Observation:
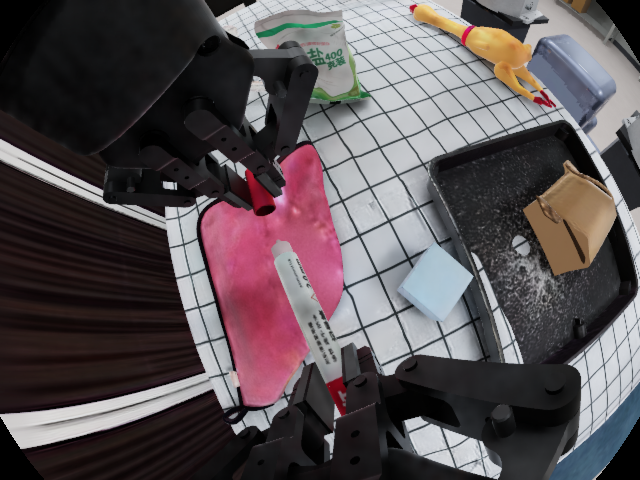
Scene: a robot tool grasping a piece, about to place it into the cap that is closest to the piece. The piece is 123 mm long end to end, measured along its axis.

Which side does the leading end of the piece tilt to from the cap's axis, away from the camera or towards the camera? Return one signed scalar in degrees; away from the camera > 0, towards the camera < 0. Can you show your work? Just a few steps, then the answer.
If it were straight, the piece would be seen about 71° from end-on
It's seen about 54° from end-on
Its rear end leans 71 - 54 = 17° towards the camera, so its leading end points away from the camera
Answer: 17
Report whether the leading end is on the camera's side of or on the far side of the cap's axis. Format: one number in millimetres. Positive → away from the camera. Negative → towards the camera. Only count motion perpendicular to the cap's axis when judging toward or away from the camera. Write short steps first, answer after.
Leading end at x=277, y=240, cap at x=265, y=210
Gap along the axis ≈ 25.1 mm
Pushed straight in, it lands at x=267, y=207
Its miss has a component of 2.6 px towards the camera
Scale that way ≈ 0.65 px/mm
Offset = 2.6 / 0.65 = 4.0 mm
Answer: -4.0
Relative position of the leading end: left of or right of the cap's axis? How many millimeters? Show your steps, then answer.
Leading end at x=277, y=240, cap at x=265, y=210
Gap along the axis ≈ 25.1 mm
Pushed straight in, it lands at x=267, y=207
Its miss has a component of 2.6 px right
Scale that way ≈ 1.44 px/mm
Offset = 2.6 / 1.44 = 1.8 mm
Answer: Right, 1.8 mm
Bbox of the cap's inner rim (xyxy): [255, 205, 274, 215]
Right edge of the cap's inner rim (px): x=274, y=207
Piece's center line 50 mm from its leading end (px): x=306, y=307
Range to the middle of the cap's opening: 17.8 cm
